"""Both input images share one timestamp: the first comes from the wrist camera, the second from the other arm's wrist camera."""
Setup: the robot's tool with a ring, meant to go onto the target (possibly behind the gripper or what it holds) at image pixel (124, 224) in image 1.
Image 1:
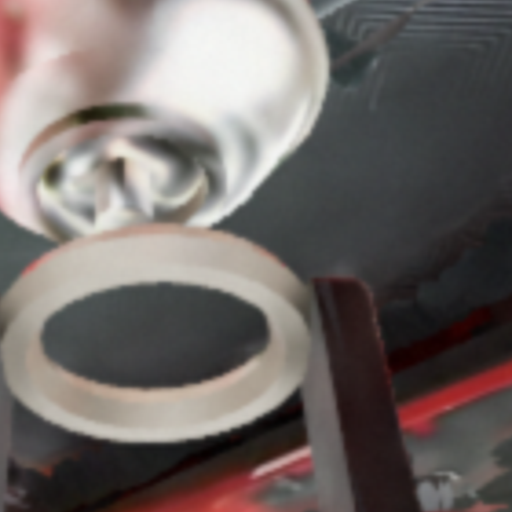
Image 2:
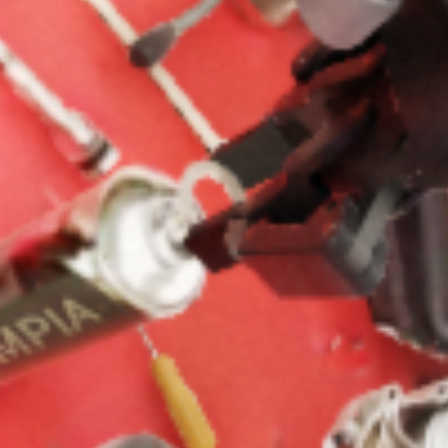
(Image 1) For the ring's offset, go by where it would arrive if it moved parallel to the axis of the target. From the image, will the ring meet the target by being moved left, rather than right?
Yes

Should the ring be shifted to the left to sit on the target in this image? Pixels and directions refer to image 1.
Yes

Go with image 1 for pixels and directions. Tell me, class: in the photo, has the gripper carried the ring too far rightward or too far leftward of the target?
It has carried it too far rightward.
